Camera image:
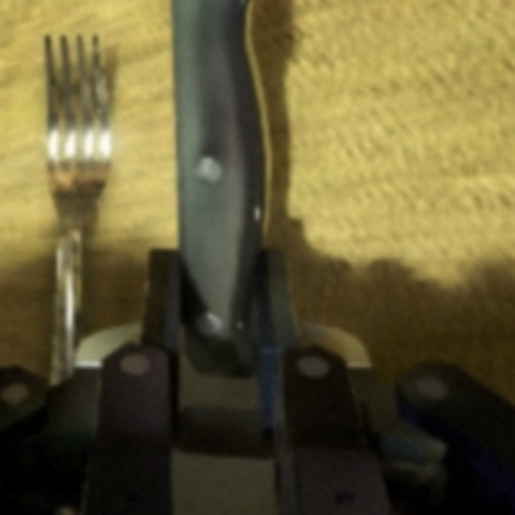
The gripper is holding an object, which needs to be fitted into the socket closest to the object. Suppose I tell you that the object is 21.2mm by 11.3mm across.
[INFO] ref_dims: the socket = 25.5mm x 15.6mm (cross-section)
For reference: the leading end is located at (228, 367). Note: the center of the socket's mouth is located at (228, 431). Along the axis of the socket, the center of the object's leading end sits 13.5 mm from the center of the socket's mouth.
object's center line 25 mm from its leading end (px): (228, 280)
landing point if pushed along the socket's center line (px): (230, 410)
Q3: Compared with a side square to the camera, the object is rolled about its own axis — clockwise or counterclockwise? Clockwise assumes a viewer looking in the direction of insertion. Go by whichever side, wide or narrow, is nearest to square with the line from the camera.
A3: clockwise
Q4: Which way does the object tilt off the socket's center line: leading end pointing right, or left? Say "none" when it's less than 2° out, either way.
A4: none
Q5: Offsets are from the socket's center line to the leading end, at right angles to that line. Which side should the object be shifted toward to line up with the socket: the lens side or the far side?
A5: the lens side
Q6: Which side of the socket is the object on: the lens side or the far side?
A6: the far side
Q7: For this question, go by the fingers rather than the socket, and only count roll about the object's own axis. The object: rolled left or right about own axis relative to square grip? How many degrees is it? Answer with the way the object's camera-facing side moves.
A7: 11° left
